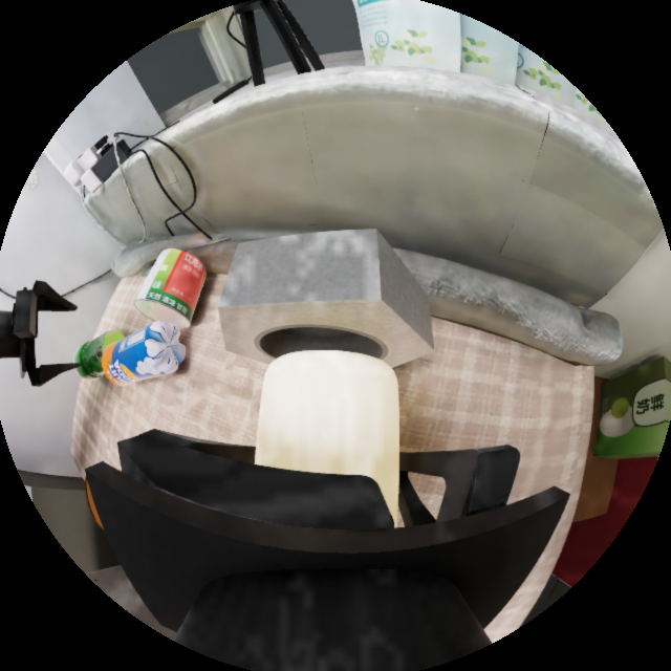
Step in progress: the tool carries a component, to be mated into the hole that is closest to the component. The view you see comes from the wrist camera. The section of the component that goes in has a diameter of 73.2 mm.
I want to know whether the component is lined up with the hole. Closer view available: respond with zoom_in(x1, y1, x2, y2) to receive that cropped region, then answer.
zoom_in(190, 270, 480, 560)
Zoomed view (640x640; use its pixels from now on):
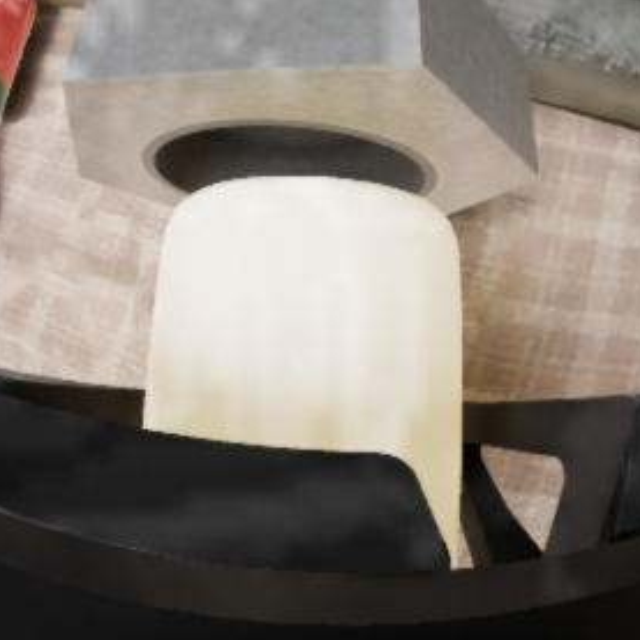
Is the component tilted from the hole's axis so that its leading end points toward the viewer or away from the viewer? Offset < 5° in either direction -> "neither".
neither
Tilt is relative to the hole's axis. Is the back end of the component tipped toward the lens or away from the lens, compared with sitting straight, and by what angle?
Toward the lens, 2°
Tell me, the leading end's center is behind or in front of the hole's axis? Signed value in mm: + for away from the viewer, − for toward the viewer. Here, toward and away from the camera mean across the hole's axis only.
-15.7
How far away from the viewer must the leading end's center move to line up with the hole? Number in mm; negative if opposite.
15.7
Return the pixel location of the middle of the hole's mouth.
(288, 181)
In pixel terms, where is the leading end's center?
(312, 217)
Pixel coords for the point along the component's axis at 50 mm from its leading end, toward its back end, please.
(303, 417)
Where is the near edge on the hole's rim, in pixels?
(288, 126)
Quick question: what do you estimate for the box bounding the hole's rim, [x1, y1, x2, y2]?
[153, 125, 425, 215]
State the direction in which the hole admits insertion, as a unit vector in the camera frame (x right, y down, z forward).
[0.05, -0.93, 0.38]
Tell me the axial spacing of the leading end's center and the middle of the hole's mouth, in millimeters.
14.2 mm
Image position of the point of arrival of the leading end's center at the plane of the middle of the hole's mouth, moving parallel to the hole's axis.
(315, 164)
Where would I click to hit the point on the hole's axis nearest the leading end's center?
(285, 228)
